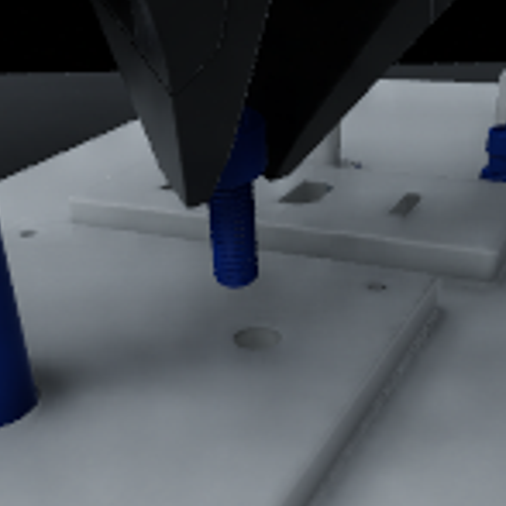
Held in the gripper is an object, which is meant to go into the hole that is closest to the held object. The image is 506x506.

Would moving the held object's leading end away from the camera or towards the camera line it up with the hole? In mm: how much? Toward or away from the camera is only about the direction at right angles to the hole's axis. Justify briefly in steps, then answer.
Bottom at (236, 275), hole at (257, 337)
Gap along the axis ≈ 10.0 mm
Pushed straight in, it lands at (238, 325)
Its miss has a component of 12.8 px away from the camera
Scale that way ≈ 2.46 px/mm
Offset = 12.8 / 2.46 = 5.2 mm
Answer: towards, 5.2 mm

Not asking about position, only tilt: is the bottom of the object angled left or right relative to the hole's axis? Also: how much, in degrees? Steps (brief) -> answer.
Bottom at (236, 275)
20 mm back along its center line: (228, 170)
If it were straight, that would be at (231, 163)
The difference has a component of 2.9 px left
At about 6.02 px/mm, that's 2.9 / 6.02 = 0.5 mm
Its back end leans asin(0.5 / 20) = 1° that way, so its bottom points right
Answer: right, 1°

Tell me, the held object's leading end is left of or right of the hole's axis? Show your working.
Bottom at (236, 275), hole at (257, 337)
Gap along the axis ≈ 10.0 mm
Pushed straight in, it lands at (238, 325)
Its miss has a component of 18.9 px left
Scale that way ≈ 5.34 px/mm
Offset = 18.9 / 5.34 = 3.5 mm
Answer: left
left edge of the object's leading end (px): (214, 277)
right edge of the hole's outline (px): (281, 336)
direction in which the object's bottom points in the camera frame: [0.08, 0.70, 0.71]
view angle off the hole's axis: 62°
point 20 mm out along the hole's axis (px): (254, 231)
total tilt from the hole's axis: 10°
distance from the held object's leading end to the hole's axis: 6.3 mm
